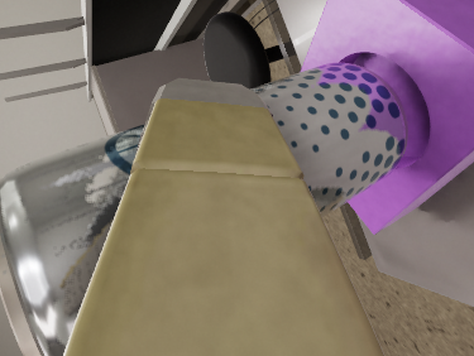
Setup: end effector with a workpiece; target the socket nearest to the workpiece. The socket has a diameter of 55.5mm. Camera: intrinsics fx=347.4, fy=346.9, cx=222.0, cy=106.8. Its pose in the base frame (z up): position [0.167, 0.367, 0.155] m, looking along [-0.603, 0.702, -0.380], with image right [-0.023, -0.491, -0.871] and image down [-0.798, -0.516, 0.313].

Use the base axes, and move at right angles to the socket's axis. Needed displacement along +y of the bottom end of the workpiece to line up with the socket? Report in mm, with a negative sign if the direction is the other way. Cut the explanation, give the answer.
+1.9
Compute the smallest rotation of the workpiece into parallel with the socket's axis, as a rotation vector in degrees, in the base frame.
[-4, -4, 0]
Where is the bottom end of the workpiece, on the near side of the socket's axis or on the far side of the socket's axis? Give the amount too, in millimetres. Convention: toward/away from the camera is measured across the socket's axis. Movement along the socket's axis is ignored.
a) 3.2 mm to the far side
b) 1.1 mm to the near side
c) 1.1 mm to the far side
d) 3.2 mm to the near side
d
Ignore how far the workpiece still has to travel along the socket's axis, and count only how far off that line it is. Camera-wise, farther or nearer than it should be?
Nearer
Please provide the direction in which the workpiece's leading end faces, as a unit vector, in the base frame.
[-0.08, 0.07, -0.99]
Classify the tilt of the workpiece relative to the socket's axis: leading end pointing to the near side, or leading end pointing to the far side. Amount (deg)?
Far side, 6°
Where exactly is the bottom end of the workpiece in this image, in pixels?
(358, 117)
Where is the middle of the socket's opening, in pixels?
(371, 111)
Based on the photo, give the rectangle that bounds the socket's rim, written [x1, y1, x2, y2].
[327, 52, 429, 168]
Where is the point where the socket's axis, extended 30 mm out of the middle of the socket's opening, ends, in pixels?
(321, 134)
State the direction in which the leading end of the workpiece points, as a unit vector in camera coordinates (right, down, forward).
[0.83, -0.29, 0.48]
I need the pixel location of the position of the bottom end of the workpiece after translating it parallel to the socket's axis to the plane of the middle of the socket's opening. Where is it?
(375, 109)
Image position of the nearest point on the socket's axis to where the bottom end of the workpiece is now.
(353, 119)
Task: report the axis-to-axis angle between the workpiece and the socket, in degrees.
6°
